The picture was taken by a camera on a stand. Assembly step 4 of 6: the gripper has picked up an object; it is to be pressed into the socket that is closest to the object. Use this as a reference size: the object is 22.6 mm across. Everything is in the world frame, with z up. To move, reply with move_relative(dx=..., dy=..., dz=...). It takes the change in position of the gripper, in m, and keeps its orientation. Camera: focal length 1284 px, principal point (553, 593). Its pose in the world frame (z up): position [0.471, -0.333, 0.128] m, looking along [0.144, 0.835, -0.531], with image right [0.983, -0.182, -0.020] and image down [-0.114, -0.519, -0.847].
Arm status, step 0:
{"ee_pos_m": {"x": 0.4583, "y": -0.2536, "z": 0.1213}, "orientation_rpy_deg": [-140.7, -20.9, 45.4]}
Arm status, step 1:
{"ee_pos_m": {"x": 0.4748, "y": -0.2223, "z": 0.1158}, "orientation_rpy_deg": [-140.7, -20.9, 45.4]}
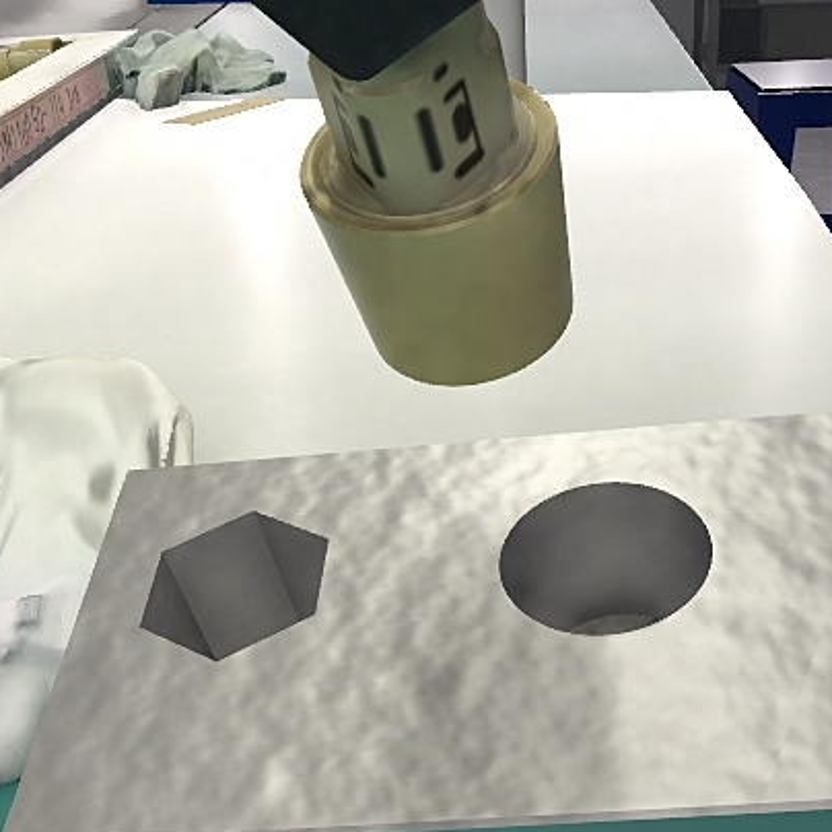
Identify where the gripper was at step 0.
{"x": 0.4583, "y": -0.2536, "z": 0.1213}
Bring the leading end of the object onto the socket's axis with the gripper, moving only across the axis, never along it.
move_relative(dx=0.0092, dy=-0.0043, dz=0.0003)
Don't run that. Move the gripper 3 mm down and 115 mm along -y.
move_relative(dx=0.0000, dy=-0.1150, dz=-0.0030)
